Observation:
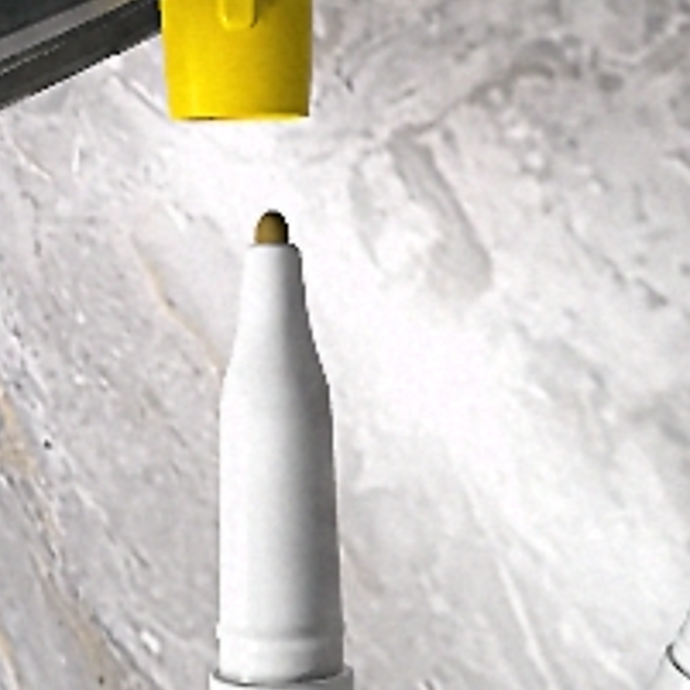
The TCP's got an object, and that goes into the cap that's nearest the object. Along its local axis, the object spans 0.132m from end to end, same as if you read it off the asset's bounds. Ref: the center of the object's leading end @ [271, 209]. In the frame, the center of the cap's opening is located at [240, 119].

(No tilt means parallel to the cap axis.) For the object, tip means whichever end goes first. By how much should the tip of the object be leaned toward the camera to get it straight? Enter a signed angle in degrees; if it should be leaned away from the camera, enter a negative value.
9°
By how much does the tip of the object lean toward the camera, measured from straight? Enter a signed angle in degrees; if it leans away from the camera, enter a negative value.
-9°
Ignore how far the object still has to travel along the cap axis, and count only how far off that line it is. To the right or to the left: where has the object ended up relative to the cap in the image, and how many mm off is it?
To the right, 2 mm
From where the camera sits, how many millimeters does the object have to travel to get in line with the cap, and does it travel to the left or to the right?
2 mm, to the left
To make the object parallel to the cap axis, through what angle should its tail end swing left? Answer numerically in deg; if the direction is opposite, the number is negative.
0
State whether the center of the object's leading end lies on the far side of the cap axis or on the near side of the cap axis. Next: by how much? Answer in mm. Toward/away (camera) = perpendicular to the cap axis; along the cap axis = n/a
Hard to tell from this view: somewhere between 15 mm to the near side and 10 mm to the far side. I'd look again from closer, or from another side.
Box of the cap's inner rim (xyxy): [178, 115, 301, 121]
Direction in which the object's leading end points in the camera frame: [-0.03, -0.99, 0.14]
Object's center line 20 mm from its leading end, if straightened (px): [278, 482]
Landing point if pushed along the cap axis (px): [269, 114]
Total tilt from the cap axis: 9 degrees
